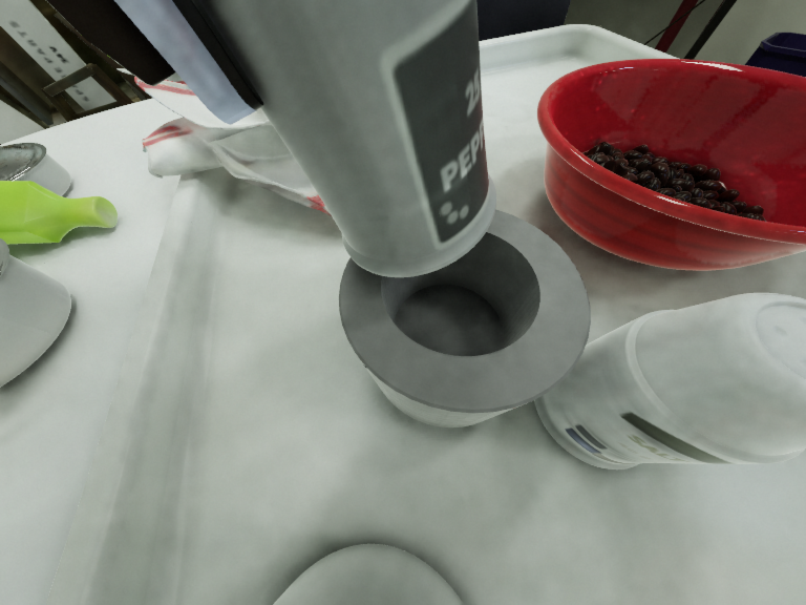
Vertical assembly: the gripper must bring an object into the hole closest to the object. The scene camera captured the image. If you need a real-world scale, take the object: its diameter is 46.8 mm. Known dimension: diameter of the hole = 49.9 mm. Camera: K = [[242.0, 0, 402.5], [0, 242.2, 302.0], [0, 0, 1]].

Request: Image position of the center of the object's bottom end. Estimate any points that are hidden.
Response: [414, 213]

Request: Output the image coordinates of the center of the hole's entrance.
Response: [457, 281]

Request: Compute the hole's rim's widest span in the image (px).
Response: 160 px

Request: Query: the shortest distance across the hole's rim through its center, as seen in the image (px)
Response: 128 px

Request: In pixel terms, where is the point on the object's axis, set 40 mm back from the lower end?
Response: [352, 32]

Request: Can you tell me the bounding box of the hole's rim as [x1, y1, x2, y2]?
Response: [381, 226, 540, 356]

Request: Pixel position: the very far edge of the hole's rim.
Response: [458, 226]

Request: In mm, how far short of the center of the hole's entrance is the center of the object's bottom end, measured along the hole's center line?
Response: 14.8 mm

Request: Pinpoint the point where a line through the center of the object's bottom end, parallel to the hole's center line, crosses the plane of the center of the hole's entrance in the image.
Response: [415, 247]

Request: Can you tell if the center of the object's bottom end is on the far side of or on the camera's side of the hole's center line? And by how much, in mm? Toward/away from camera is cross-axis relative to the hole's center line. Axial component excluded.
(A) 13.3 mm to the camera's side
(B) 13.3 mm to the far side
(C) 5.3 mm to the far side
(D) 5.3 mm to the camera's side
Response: B

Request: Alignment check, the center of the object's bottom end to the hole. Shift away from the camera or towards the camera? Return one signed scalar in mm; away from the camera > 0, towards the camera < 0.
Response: -13.3

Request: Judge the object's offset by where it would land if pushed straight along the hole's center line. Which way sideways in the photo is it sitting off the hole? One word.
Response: left

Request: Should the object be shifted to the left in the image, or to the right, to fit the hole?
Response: It should be shifted to the right.

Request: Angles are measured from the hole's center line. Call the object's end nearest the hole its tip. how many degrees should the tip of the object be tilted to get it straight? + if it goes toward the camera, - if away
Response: +5°

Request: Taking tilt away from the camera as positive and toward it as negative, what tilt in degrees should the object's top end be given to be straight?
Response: +5°

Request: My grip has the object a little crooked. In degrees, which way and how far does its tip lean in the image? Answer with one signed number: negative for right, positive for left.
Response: -13°

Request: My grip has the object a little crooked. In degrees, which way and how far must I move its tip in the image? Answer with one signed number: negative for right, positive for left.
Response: 13°
